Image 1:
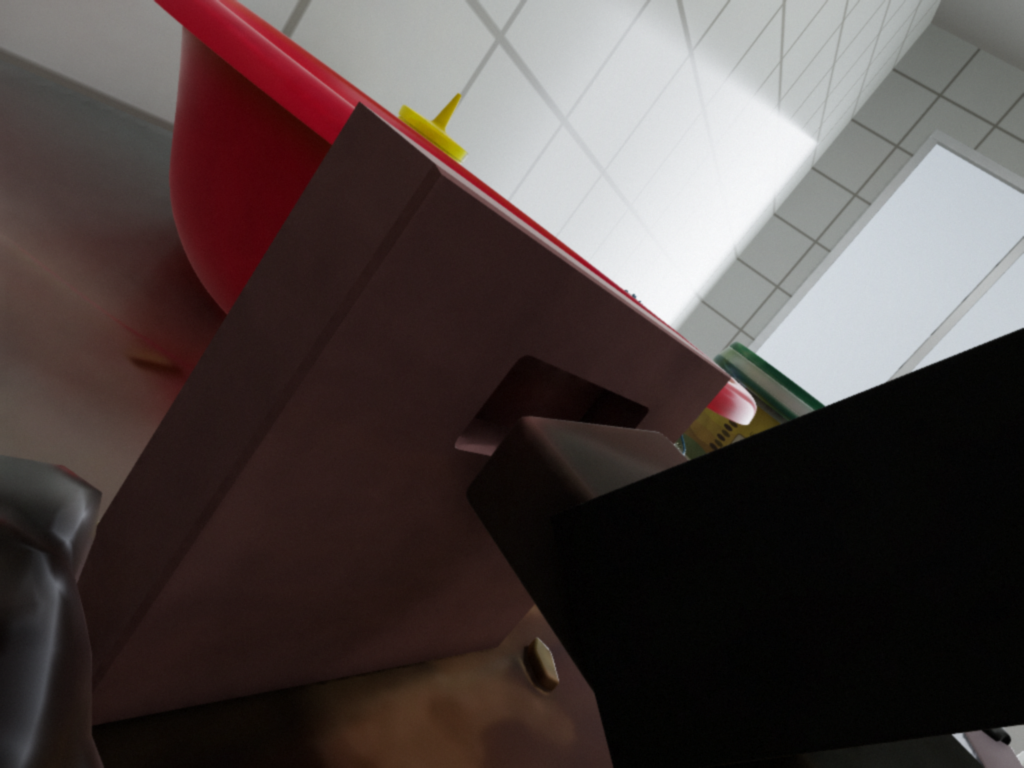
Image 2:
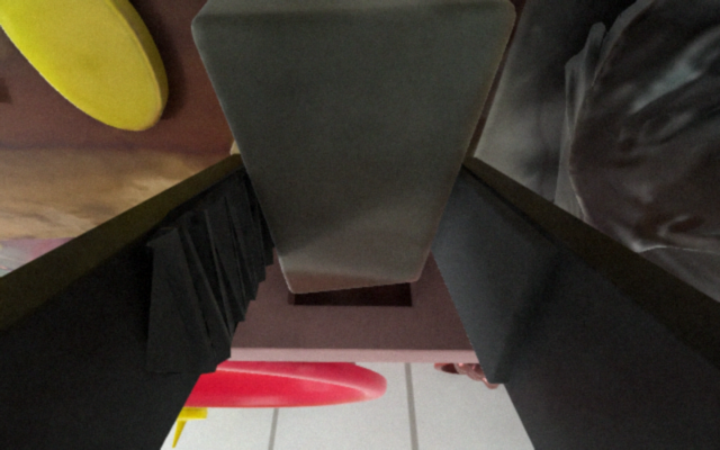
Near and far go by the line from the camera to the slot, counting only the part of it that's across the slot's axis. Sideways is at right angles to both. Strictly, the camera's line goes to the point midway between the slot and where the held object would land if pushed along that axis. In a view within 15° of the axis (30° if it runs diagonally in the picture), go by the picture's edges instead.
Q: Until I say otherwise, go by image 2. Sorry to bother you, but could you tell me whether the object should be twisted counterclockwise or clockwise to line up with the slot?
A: Clockwise
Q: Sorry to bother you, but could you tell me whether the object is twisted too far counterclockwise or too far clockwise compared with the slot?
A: Counterclockwise
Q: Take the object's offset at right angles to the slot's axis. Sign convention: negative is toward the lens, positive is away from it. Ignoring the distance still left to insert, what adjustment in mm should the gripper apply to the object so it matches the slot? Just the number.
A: -3.1
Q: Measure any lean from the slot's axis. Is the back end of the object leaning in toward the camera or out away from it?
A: away
